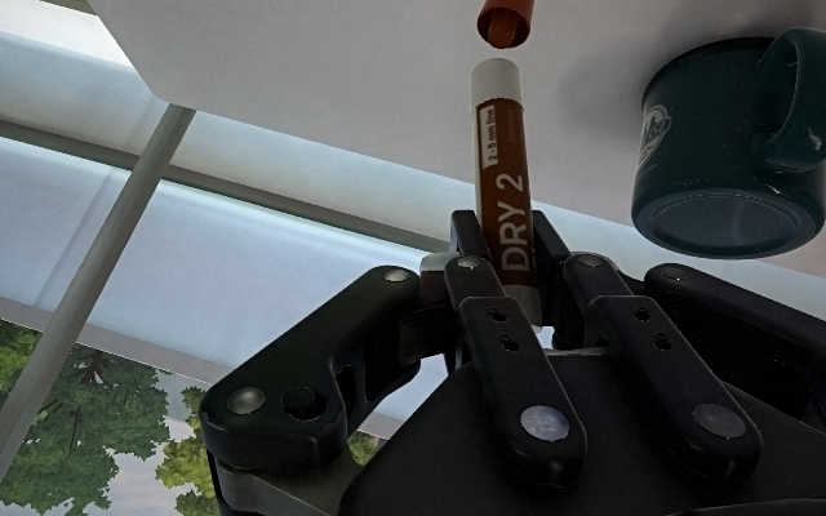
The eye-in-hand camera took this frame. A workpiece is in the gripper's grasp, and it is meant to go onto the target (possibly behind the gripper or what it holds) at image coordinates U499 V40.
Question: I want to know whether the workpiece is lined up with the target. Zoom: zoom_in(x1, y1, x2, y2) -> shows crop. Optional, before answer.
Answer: zoom_in(410, 0, 560, 150)
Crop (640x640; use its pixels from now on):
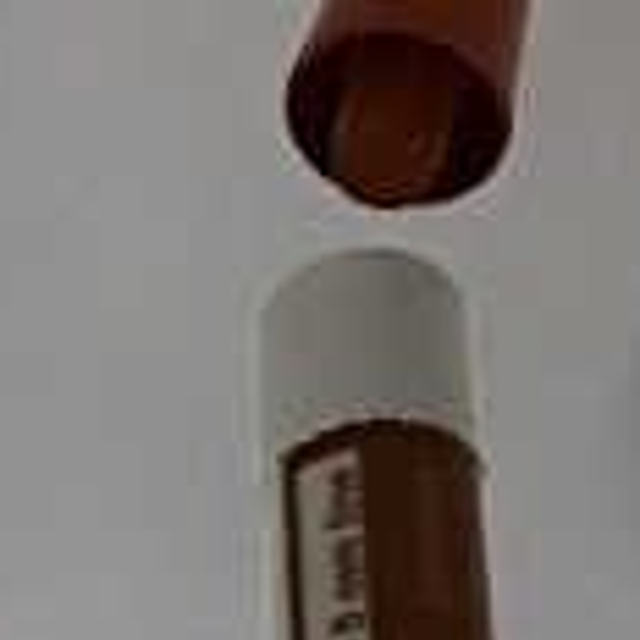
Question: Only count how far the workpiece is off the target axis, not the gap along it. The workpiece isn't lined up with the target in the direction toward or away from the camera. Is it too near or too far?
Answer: Too far
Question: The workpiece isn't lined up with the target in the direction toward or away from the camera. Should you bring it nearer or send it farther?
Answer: Nearer
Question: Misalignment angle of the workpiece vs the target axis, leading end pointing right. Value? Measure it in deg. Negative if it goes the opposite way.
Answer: -16
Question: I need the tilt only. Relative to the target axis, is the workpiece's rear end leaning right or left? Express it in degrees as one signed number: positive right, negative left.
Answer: 16
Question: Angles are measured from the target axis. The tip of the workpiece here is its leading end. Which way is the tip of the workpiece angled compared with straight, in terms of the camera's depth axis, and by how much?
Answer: Away from the camera, 3°
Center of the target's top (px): (380, 172)
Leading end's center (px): (358, 322)
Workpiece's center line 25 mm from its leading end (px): (378, 579)
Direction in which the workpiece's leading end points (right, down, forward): [0.00, -0.93, 0.38]
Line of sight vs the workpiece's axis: 49 degrees
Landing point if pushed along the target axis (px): (387, 223)
